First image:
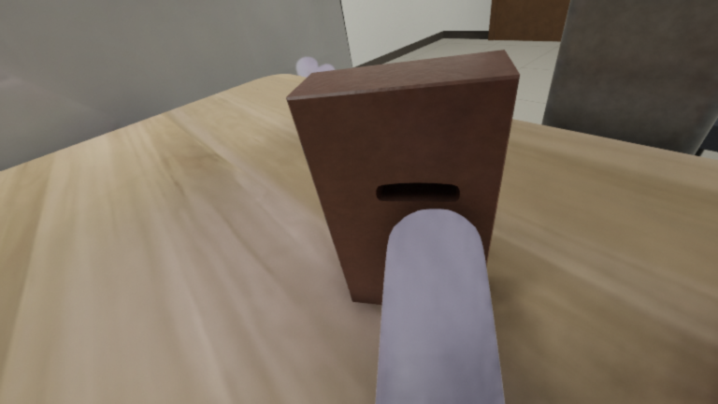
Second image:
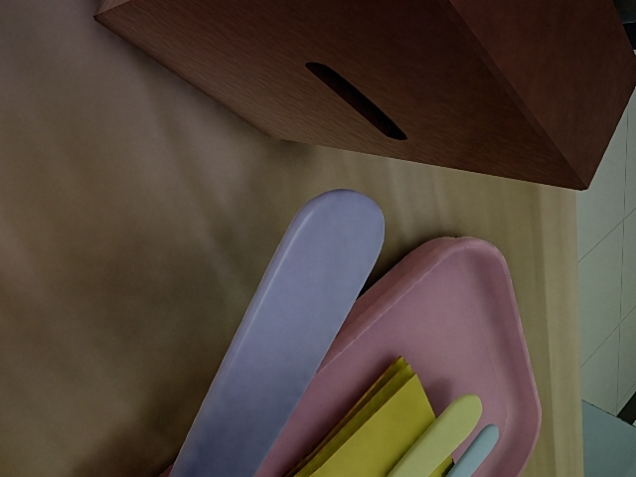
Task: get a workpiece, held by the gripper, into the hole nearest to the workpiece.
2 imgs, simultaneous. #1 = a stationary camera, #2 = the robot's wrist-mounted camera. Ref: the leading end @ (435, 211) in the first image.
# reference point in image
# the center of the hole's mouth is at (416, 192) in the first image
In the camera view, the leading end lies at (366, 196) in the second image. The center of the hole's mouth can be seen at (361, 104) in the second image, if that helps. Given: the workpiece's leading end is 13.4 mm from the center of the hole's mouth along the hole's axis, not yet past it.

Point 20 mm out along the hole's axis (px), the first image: (410, 245)
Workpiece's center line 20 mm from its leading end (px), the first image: (433, 288)
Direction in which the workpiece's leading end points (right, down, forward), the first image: [0.19, -0.71, 0.68]
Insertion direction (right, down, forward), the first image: [0.21, -0.64, 0.74]
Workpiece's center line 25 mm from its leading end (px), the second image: (292, 328)
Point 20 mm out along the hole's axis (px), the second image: (308, 212)
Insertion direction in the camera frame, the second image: [0.44, -0.90, 0.05]
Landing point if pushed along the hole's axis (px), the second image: (401, 123)
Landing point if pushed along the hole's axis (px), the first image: (436, 177)
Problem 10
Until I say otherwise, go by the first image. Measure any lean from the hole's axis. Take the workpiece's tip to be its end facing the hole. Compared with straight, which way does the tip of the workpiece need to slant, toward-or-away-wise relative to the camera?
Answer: Away from the camera
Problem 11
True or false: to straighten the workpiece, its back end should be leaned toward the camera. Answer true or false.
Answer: true
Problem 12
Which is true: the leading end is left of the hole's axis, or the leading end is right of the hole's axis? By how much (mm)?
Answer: 5.0 mm right
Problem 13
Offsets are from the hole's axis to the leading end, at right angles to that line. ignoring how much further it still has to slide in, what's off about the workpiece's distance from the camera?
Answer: it's too close
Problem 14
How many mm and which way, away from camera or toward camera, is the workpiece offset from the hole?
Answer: 5.3 mm toward the camera.
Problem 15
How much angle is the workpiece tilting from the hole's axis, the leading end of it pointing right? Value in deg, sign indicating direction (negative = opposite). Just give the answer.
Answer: -0.7
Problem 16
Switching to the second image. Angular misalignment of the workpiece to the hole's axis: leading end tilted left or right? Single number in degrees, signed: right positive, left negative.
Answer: 3.0
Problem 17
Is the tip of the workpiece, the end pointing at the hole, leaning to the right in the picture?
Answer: Yes
